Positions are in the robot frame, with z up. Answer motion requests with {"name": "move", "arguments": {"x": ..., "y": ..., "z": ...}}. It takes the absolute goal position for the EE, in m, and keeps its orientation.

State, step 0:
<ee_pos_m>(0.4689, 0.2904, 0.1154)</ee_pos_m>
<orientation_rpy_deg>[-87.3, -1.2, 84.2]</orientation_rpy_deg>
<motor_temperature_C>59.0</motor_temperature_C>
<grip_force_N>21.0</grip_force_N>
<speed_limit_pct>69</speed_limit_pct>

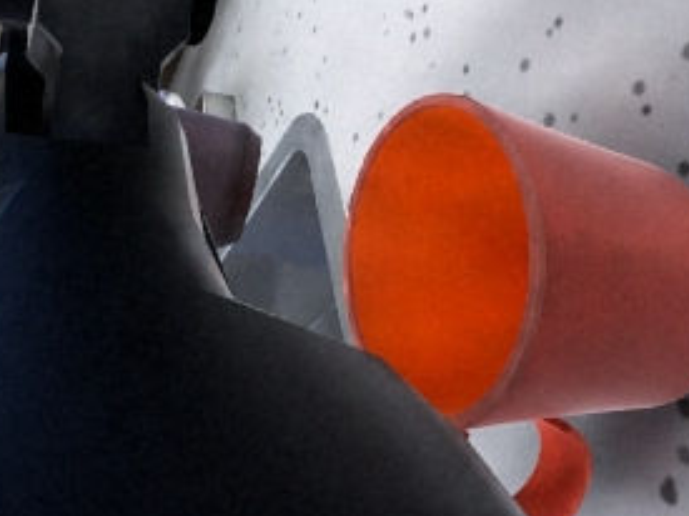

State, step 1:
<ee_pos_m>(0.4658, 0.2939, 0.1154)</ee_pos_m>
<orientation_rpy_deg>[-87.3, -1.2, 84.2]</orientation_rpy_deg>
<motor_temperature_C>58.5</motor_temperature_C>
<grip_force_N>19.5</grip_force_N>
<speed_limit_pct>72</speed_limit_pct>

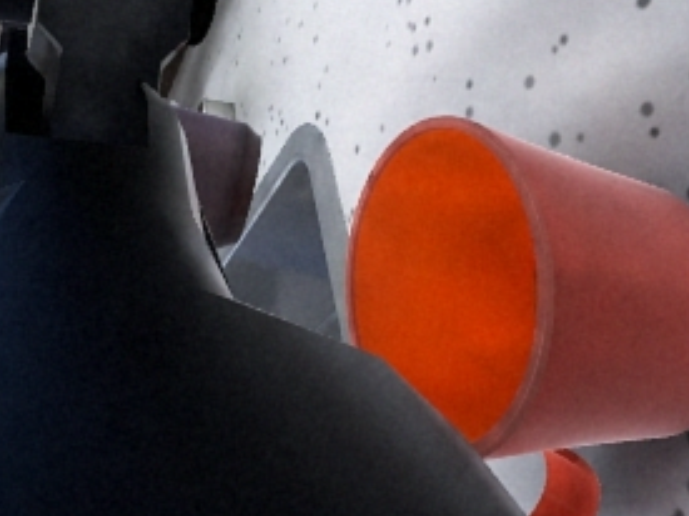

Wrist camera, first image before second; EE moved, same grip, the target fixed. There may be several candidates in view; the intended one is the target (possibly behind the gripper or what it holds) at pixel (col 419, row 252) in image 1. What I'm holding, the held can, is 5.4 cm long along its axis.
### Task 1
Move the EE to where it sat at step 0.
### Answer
{"name": "move", "arguments": {"x": 0.4689, "y": 0.2904, "z": 0.1154}}
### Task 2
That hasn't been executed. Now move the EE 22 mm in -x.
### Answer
{"name": "move", "arguments": {"x": 0.4438, "y": 0.2939, "z": 0.1154}}
